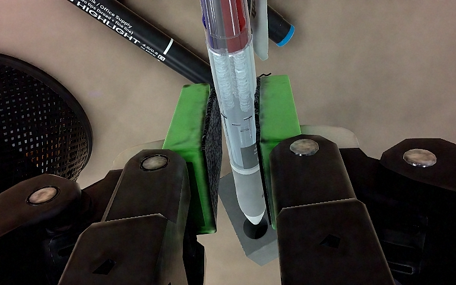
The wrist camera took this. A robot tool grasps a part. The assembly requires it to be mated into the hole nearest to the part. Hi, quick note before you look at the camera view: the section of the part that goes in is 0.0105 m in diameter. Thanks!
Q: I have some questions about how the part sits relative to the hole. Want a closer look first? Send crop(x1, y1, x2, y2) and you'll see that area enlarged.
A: crop(170, 150, 300, 280)
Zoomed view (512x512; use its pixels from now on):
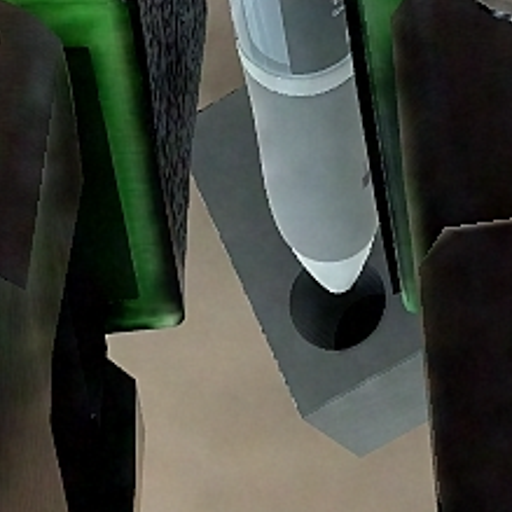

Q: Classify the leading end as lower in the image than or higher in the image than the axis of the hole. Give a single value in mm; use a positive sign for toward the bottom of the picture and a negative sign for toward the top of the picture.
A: 1.6

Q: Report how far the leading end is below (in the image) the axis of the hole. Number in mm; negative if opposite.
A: 1.6

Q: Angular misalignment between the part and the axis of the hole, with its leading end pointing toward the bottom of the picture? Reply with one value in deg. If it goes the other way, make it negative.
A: 6

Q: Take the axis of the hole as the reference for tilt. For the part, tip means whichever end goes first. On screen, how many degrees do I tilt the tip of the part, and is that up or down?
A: 6°, up

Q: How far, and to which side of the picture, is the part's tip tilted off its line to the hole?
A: 13° to the left

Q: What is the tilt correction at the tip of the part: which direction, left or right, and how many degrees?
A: Right, 13°
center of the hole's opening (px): (336, 300)
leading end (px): (338, 278)
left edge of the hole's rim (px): (288, 304)
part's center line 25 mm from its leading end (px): (322, 174)
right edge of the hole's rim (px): (385, 295)
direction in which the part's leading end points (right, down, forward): [0.11, 0.54, 0.84]
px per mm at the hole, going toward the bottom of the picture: 8.7
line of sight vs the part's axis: 23°

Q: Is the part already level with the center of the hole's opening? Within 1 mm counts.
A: no
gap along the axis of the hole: 13.6 mm
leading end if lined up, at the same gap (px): (301, 267)
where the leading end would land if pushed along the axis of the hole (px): (372, 311)
